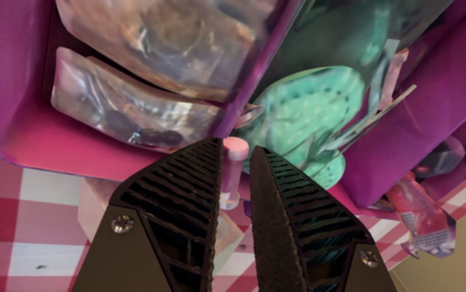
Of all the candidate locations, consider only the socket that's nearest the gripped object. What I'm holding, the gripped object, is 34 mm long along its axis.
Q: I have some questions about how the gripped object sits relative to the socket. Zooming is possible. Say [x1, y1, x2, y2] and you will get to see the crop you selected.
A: [160, 120, 320, 280]
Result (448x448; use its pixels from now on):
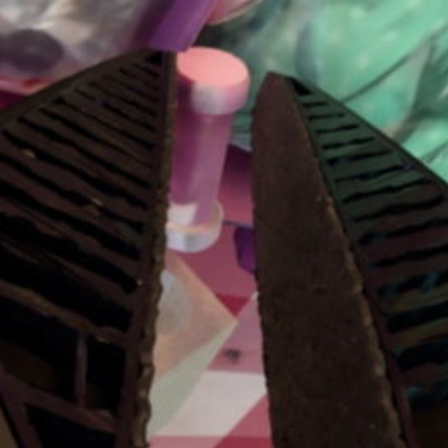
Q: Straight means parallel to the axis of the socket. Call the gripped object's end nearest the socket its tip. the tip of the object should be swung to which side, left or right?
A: left
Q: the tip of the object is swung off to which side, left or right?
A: right
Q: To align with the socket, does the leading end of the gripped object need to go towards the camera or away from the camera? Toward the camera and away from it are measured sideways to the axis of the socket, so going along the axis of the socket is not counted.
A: towards
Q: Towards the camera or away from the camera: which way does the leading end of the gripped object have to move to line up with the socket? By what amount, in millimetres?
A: towards, 3 mm
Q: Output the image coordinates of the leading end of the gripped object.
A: (184, 228)
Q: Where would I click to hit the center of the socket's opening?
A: (152, 298)
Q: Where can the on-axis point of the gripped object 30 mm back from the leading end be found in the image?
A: (215, 86)
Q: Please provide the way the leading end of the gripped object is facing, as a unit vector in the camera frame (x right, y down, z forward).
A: [-0.18, 0.85, 0.50]
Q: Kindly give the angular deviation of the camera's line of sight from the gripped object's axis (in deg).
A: 48 degrees
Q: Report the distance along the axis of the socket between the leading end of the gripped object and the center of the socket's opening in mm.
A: 16 mm
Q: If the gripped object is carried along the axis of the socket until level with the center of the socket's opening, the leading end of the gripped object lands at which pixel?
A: (152, 285)
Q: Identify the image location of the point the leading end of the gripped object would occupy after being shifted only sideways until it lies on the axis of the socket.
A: (184, 240)
